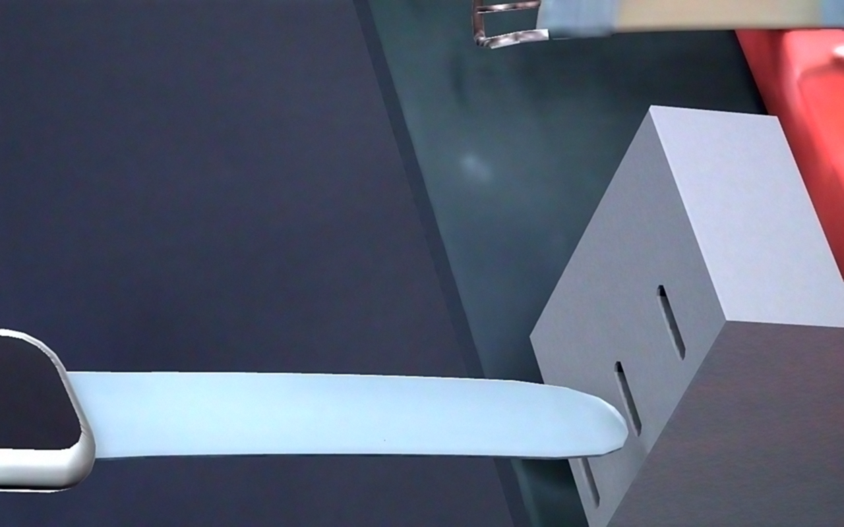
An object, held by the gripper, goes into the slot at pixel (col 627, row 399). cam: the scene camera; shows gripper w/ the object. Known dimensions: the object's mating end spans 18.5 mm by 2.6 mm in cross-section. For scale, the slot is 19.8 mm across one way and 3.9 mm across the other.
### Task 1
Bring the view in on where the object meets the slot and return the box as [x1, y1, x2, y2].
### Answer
[260, 67, 720, 527]
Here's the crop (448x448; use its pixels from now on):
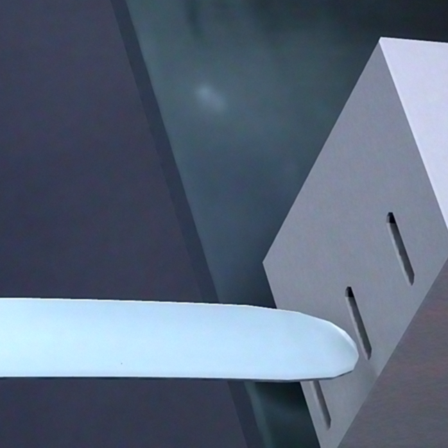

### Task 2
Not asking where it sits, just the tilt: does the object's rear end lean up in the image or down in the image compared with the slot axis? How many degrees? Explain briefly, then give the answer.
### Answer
Leading end at [352, 347]
50 mm back along its center line: [166, 341]
If it were straight, that would be at [135, 337]
The difference has a component of 2.7 px down in the image
At about 4.89 px/mm, that's 2.7 / 4.89 = 0.6 mm
Its rear end leans asin(0.6 / 50) = 1° that way, so its leading end points up in the image
So: down, 1°

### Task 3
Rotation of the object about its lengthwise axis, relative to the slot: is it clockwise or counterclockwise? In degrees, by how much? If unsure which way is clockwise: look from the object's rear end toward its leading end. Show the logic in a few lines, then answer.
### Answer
Across its leading end, its midline runs from [344, 332] to [361, 362]
Matched to the slot, that would run from [344, 331] to [361, 363]
So it's rolled about 2° counterclockwise
So: counterclockwise, 2°

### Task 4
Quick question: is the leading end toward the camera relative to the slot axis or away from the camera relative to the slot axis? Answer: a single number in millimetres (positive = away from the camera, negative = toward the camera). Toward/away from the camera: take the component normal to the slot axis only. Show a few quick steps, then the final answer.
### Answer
Leading end at [352, 347], slot at [357, 323]
Gap along the axis ≈ 5.5 mm
Pushed straight in, it lands at [376, 348]
Its miss has a component of 19.2 px toward the camera
Scale that way ≈ 2.08 px/mm
Offset = 19.2 / 2.08 = 9.2 mm
So: -9.2

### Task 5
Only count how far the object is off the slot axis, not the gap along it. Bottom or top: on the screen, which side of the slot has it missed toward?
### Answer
bottom

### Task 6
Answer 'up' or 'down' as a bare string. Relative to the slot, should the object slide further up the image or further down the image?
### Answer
up

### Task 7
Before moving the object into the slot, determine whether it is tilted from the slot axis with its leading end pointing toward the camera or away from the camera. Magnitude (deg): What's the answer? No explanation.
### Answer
away, 15°
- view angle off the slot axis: 64°
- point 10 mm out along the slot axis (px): [316, 321]
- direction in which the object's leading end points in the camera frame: [0.79, 0.05, 0.61]
